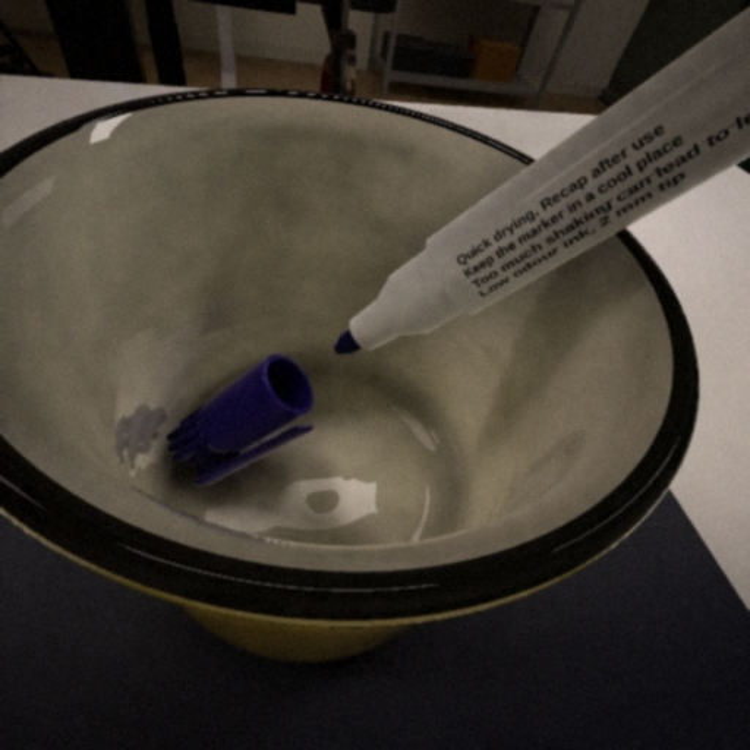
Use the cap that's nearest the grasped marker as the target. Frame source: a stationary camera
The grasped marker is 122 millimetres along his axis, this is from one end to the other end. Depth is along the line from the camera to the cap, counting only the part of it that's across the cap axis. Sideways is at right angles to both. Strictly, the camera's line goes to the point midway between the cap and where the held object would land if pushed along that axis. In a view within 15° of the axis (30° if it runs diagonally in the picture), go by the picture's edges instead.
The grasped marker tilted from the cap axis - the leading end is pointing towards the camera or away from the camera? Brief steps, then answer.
If it were straight, the grasped marker would be seen about 62° from end-on
It's seen about 56° from end-on
Its tail end leans 62 - 56 = 6° towards the camera, so its leading end points away from the camera
Final answer: away

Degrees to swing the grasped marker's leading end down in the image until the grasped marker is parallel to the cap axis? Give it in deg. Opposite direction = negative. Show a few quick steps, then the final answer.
Leading end at (335, 351)
50 mm back along its center line: (577, 195)
If it were straight, that would be at (574, 194)
The difference has a component of 2.5 px down in the image
At about 6.76 px/mm, that's 2.5 / 6.76 = 0.4 mm
Its tail end leans asin(0.4 / 50) = 0° that way
Final answer: 0

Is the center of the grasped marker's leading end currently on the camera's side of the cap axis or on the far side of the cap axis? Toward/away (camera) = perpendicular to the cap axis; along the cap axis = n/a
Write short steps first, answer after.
Leading end at (335, 351), cap at (289, 383)
Gap along the axis ≈ 16.9 mm
Pushed straight in, it lands at (279, 387)
Its miss has a component of 10.6 px towards the camera
Scale that way ≈ 2.67 px/mm
Offset = 10.6 / 2.67 = 4.0 mm
Final answer: camera's side
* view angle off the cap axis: 54 deg
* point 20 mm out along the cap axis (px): (355, 341)
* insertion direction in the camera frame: [-0.78, 0.46, 0.43]
